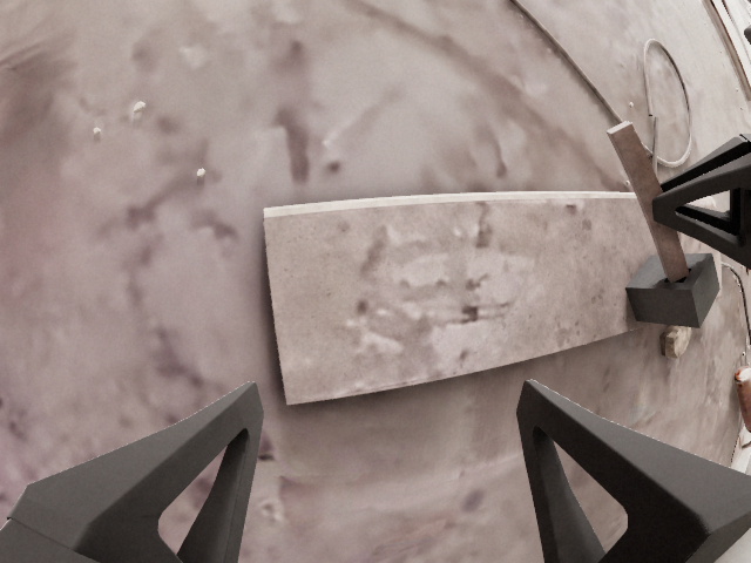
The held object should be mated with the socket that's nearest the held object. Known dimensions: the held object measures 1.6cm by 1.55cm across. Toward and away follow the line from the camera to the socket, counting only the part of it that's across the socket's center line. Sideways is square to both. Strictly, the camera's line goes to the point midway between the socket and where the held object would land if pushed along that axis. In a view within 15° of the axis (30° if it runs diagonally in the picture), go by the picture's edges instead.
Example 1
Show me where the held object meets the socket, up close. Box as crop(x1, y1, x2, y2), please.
crop(620, 190, 740, 310)
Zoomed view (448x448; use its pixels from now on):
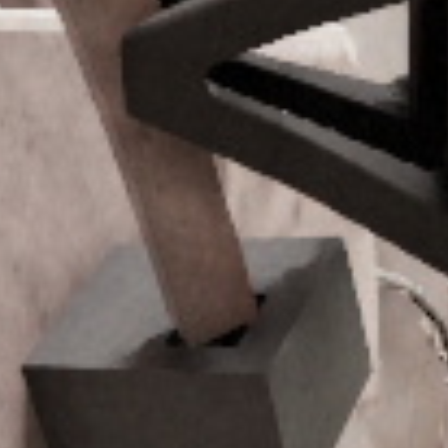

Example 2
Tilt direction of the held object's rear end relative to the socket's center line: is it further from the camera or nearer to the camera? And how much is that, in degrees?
nearer, 1 degree

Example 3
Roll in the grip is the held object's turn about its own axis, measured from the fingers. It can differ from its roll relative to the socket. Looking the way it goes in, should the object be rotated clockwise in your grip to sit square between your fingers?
Yes

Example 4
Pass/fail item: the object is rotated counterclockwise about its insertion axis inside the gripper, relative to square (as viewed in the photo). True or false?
True

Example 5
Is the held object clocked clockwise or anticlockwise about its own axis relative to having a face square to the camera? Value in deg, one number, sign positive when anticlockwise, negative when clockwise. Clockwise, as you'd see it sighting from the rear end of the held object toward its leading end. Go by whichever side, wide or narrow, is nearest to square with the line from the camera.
10

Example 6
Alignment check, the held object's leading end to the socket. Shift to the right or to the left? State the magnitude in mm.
right, 0.4 mm

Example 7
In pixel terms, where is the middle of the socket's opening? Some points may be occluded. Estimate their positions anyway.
(216, 318)

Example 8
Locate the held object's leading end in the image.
(213, 316)

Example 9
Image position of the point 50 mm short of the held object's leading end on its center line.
(131, 71)

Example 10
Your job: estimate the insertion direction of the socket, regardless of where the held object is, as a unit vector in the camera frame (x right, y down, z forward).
[0.54, 0.83, 0.18]

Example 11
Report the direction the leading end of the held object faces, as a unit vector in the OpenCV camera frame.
[0.55, 0.81, 0.19]

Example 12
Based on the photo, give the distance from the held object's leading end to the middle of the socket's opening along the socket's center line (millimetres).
1.9 mm

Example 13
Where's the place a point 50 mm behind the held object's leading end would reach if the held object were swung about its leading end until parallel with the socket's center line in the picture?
(132, 67)

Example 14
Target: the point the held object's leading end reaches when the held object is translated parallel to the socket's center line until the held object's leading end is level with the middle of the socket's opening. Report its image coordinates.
(215, 324)
